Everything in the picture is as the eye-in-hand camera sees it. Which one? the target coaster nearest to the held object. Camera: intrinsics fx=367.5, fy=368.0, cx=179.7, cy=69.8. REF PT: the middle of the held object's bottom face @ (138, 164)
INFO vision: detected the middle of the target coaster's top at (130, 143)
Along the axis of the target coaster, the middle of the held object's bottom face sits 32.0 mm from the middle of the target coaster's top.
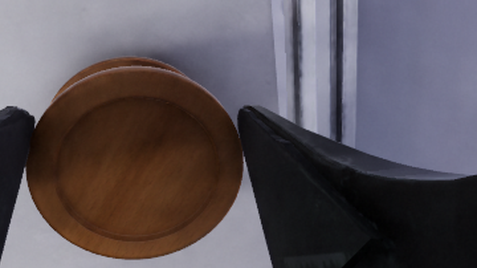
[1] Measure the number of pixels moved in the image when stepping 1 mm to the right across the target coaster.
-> 1.9

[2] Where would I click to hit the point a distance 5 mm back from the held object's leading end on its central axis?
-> (138, 170)

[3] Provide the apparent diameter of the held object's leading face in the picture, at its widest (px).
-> 209 px

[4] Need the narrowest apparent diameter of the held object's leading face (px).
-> 182 px

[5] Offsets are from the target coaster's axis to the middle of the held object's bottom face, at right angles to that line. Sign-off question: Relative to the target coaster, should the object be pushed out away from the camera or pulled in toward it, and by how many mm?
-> Out away from the camera, 7 mm

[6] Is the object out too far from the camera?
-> No

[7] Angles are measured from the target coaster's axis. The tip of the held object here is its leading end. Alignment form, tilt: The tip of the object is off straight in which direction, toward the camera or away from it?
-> The tip is off straight by 2° toward the camera.

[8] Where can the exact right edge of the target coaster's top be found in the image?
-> (216, 145)

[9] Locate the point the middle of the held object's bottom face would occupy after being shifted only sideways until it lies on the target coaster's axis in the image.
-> (128, 177)

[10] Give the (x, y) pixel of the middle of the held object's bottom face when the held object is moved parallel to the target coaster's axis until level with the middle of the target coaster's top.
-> (139, 132)

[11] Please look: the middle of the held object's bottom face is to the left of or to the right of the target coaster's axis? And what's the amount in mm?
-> Right, 4 mm

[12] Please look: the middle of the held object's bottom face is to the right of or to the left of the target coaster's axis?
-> Right
